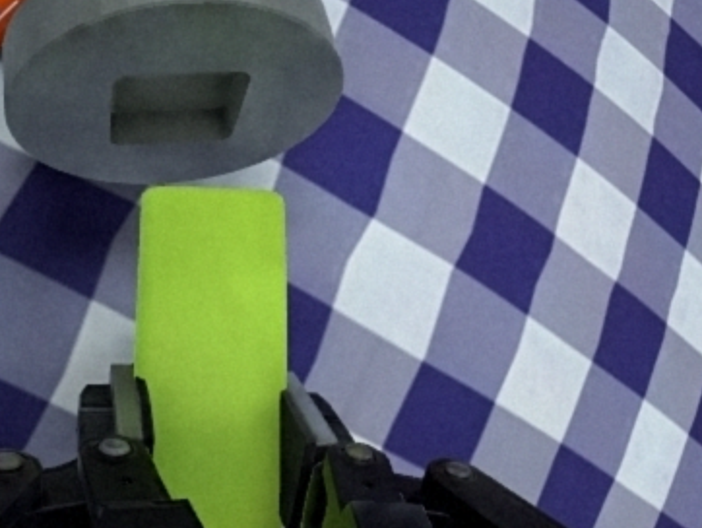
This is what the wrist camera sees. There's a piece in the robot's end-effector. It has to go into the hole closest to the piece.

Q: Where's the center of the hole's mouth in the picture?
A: (176, 110)
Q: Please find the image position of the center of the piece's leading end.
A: (209, 211)
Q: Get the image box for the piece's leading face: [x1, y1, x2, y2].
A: [142, 182, 283, 236]
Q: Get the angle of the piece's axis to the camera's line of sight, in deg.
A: 67°
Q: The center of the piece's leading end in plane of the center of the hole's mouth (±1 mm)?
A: no
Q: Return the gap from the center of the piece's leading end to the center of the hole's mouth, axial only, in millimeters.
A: 29.8 mm
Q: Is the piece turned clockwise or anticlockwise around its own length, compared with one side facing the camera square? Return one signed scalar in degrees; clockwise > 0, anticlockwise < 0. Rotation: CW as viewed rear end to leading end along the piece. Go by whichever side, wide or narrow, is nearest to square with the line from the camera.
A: 3
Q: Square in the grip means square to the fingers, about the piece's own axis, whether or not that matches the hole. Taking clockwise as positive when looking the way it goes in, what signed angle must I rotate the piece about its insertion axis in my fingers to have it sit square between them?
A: 7°
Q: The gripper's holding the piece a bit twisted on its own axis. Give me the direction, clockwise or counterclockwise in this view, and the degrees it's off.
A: Counterclockwise, 7°
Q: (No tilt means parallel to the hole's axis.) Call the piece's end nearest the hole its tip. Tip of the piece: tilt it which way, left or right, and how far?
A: 8° to the left
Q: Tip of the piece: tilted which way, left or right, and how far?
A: 8° to the right
